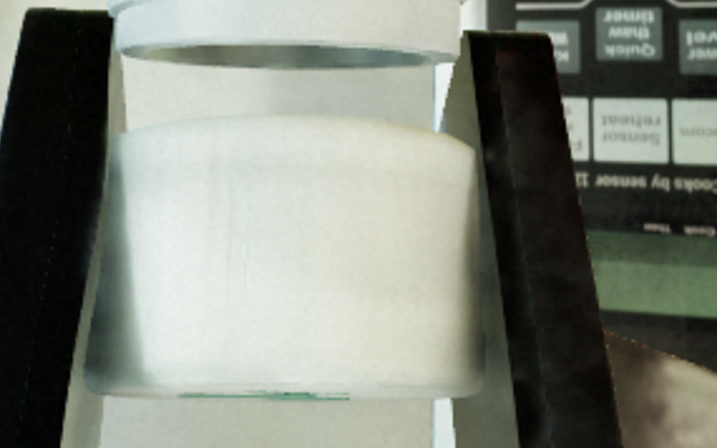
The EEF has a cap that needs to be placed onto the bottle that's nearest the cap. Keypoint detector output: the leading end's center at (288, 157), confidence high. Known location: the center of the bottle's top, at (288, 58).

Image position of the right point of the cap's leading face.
(483, 159)

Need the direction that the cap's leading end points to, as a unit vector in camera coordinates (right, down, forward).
[0.00, -0.93, 0.36]

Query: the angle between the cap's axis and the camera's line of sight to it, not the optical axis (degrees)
77.7

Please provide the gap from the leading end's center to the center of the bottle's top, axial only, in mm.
7.2

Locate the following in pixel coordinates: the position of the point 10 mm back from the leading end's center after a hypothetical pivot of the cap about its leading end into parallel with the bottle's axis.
(285, 292)

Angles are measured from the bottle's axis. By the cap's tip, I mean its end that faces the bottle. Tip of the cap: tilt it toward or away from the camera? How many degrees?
Toward, 11.9°

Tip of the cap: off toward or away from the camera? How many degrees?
Away, 11.9°

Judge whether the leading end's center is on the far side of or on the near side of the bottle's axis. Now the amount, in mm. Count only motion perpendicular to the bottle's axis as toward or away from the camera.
Hard to tell from this view: somewhere between 2.0 mm to the near side and 8.0 mm to the far side. I'd look again from closer, or from another side.
